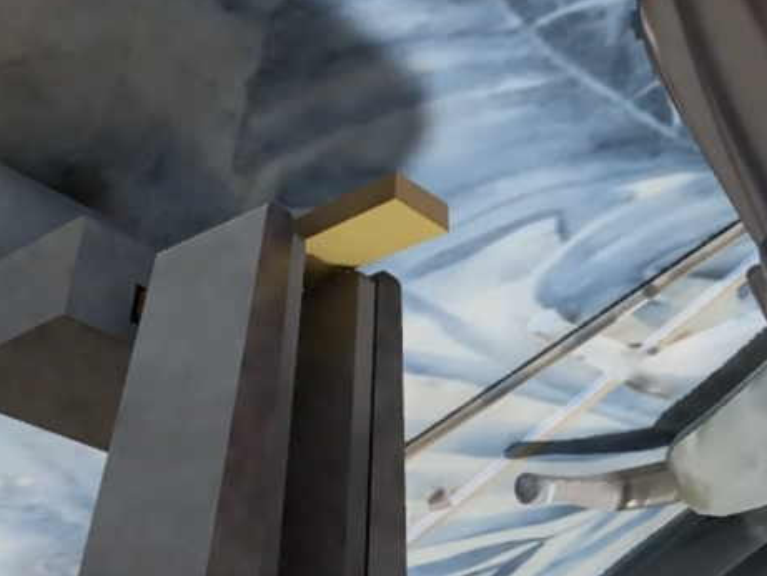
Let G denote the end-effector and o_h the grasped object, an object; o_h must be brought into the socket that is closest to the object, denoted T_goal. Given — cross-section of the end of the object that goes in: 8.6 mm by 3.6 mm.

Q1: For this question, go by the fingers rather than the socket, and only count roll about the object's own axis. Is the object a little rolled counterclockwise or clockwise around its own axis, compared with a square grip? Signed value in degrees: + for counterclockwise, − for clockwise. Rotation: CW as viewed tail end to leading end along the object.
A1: 0
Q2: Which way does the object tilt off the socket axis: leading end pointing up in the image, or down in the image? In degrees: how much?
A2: Up, 1°
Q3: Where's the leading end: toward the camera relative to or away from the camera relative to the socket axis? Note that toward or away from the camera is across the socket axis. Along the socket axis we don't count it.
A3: Toward
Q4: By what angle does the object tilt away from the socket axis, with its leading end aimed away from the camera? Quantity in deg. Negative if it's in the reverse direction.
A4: 1
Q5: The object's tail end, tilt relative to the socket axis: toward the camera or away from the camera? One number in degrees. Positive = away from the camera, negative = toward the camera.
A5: -1
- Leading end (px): (159, 316)
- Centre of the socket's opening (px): (162, 315)
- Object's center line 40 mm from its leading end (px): (383, 219)
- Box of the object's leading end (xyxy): [134, 292, 183, 339]
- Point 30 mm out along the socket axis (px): (320, 244)
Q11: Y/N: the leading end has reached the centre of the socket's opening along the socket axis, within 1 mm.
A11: No
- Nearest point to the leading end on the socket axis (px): (175, 310)
